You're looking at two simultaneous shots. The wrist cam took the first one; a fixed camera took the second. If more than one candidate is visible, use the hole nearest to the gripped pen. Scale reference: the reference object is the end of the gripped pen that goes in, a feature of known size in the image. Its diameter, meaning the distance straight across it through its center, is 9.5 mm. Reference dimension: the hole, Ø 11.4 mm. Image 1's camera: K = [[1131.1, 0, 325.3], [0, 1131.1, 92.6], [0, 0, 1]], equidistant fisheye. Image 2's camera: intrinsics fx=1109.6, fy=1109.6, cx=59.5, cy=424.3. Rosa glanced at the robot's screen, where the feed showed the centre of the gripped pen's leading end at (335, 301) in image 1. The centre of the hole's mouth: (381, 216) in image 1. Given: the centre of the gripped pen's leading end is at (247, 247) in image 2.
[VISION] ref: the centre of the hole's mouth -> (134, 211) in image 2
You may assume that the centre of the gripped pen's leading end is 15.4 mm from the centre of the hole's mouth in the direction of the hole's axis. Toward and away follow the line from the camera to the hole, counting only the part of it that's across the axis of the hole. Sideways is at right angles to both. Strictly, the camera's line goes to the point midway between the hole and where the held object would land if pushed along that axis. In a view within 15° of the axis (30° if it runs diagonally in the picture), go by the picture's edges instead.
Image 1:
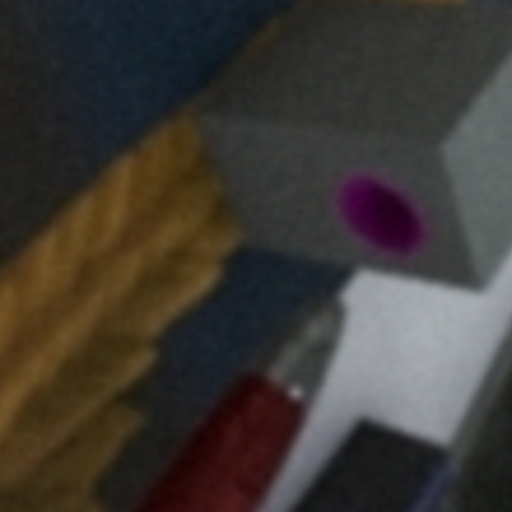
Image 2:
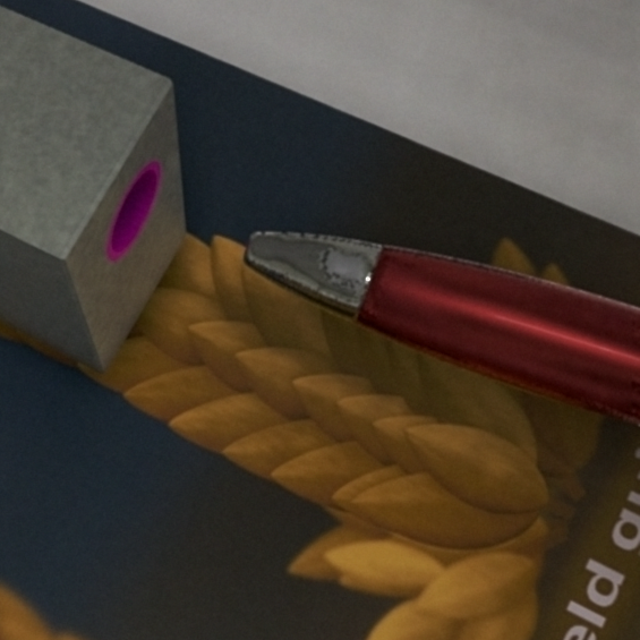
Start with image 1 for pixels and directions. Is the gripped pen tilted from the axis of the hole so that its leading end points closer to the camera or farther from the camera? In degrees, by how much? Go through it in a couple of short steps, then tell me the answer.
If it were straight, the gripped pen would be seen about 58° from end-on
It's seen about 66° from end-on
Its back end leans 66 - 58 = 8° farther from the camera, so its leading end points closer to the camera
So: 8 degrees closer
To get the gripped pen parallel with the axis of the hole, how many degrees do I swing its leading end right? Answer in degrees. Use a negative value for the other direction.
5
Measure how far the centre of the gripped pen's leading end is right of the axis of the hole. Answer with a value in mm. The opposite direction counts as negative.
2.2
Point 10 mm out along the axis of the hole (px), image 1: (343, 264)
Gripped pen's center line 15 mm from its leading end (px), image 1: (275, 393)
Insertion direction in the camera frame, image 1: [0.52, -0.56, 0.64]
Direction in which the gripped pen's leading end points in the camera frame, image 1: [0.50, -0.68, 0.54]
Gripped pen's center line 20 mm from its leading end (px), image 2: (406, 296)
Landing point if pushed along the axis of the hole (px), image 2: (138, 196)
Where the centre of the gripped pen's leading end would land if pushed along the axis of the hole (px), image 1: (393, 226)
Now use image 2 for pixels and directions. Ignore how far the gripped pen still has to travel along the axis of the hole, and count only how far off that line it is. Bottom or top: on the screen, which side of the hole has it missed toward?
top
